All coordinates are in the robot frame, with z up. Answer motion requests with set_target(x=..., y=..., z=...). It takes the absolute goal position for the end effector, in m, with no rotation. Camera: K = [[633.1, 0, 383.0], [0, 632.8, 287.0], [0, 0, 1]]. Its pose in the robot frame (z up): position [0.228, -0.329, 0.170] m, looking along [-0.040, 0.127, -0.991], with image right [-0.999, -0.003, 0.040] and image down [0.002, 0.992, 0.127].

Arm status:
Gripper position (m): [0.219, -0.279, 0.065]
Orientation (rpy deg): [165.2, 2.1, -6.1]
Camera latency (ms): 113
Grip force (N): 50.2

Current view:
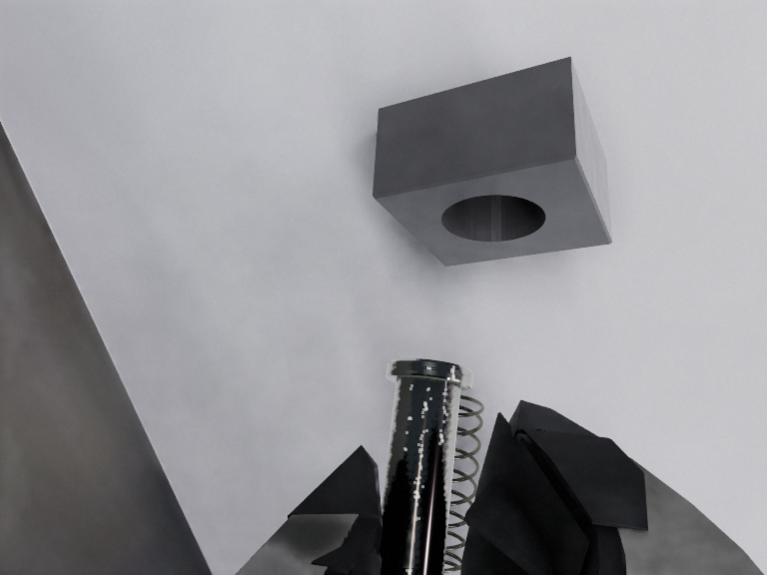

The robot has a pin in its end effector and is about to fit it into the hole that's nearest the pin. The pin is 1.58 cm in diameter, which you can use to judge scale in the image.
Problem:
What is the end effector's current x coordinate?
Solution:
0.219 m
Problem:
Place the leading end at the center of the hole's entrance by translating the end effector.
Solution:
set_target(x=0.205, y=-0.306, z=0.052)
